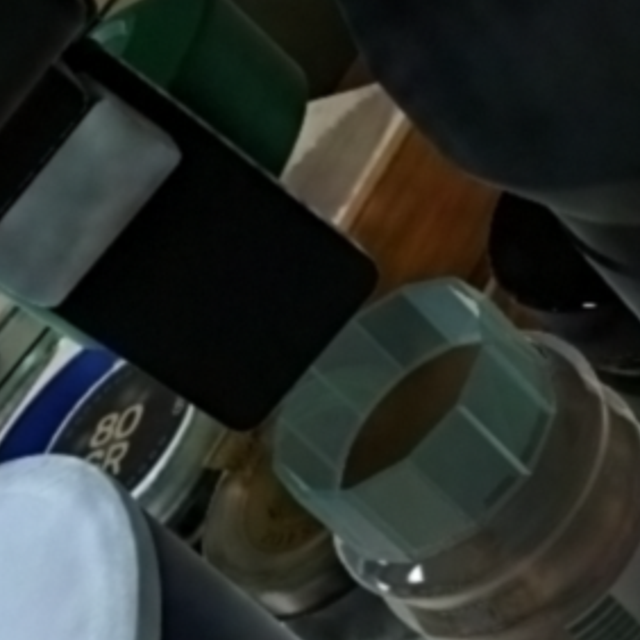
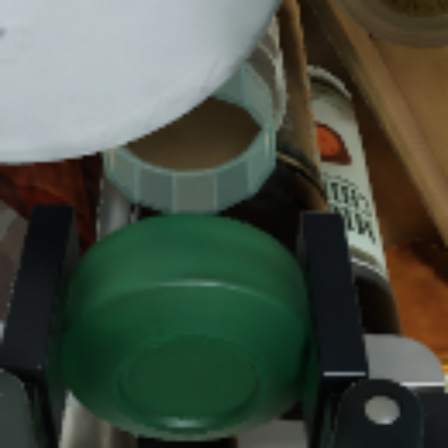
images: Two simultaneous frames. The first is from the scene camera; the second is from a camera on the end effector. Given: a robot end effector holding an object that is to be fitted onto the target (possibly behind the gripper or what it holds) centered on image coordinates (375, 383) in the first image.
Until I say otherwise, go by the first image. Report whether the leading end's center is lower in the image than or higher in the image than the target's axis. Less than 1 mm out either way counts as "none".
none
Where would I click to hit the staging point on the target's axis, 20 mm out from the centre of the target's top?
(270, 281)
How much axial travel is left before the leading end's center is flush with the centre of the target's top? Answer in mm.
35 mm
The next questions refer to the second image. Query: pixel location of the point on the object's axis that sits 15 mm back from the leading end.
(188, 369)
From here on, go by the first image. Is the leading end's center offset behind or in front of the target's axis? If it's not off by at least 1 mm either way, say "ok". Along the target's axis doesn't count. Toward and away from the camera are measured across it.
ok
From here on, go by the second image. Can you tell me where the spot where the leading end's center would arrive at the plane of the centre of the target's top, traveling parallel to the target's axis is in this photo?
(186, 155)
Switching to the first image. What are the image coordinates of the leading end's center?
(184, 201)
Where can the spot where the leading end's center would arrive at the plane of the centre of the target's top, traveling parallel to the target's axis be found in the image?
(376, 386)
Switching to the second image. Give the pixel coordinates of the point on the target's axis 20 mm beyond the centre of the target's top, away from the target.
(190, 233)
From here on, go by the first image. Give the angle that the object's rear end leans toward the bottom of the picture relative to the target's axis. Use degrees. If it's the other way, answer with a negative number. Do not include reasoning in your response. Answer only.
5
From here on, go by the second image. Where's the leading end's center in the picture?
(187, 299)
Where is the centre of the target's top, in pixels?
(189, 156)
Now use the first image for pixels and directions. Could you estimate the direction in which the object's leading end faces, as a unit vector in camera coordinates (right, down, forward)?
[0.72, 0.58, 0.37]
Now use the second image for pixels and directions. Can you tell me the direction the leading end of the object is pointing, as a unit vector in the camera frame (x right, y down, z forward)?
[-0.05, -0.61, 0.79]
